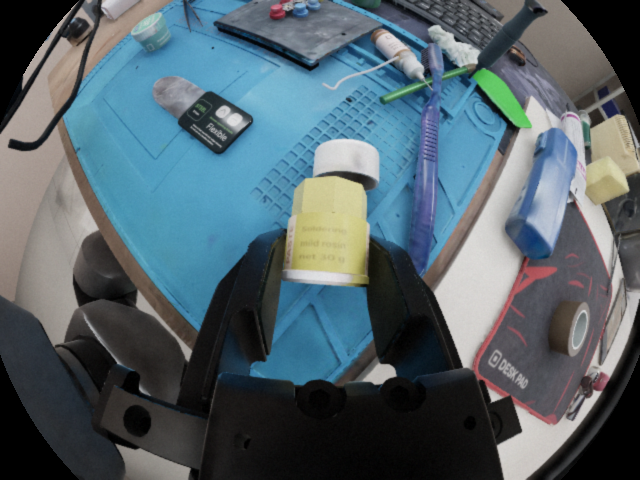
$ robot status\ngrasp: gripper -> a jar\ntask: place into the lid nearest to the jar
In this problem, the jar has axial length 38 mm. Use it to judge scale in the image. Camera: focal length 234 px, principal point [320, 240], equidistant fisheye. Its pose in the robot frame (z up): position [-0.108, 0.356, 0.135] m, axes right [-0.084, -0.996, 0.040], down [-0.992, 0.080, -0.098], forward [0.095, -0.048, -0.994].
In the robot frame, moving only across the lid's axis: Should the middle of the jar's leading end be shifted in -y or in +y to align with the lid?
-y
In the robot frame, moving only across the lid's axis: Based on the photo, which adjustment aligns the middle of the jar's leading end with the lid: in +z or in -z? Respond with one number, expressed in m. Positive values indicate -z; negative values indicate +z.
0.0205
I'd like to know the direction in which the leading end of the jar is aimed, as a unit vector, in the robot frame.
[0.98, -0.16, -0.09]
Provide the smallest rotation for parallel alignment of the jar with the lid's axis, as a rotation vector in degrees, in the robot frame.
[-1, -7, 0]
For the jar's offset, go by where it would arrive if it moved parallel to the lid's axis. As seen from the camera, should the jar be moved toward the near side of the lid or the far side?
far
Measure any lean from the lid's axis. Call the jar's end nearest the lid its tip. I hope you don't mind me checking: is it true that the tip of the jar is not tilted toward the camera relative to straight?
Yes
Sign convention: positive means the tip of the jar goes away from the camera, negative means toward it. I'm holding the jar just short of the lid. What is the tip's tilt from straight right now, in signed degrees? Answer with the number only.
7
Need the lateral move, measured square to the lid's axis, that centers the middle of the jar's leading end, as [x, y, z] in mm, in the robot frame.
[-0.9, -8.6, -20.5]
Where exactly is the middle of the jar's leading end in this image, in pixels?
[331, 192]
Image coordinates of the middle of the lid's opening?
[345, 183]
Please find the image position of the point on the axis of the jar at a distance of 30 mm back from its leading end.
[326, 263]
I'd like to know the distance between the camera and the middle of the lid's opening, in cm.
12.3 cm
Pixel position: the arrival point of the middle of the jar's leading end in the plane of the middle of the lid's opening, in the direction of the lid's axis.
[332, 166]
